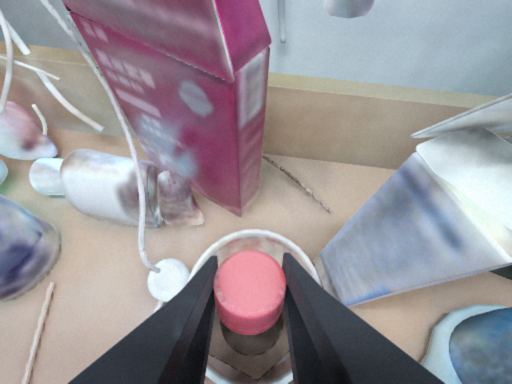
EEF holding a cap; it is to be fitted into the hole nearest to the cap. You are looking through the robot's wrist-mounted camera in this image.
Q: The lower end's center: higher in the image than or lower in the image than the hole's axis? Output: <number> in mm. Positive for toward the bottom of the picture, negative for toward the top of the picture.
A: -7
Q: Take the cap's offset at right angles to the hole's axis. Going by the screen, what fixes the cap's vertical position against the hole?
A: Bring it lower
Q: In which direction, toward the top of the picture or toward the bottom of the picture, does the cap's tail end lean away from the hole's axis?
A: Up
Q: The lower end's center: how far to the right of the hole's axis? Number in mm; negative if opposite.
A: -2
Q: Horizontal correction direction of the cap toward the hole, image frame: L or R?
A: R
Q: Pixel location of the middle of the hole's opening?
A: (251, 317)
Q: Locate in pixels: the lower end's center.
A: (249, 297)
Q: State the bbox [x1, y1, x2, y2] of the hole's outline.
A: [219, 283, 283, 355]
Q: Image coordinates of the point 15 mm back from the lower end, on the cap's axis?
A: (250, 281)
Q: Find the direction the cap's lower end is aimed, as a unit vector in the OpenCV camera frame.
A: [-0.04, 0.76, 0.65]
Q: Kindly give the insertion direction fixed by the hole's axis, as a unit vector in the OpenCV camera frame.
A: [-0.03, 0.53, 0.85]
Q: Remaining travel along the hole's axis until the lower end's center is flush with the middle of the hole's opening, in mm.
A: Hard to tell from nearly end-on: roughly 13 to 28 mm. A side view would settle it.
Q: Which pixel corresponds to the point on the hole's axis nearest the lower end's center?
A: (253, 313)
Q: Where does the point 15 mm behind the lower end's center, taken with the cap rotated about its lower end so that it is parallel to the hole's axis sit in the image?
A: (249, 292)
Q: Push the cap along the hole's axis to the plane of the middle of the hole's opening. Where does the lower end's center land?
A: (248, 304)
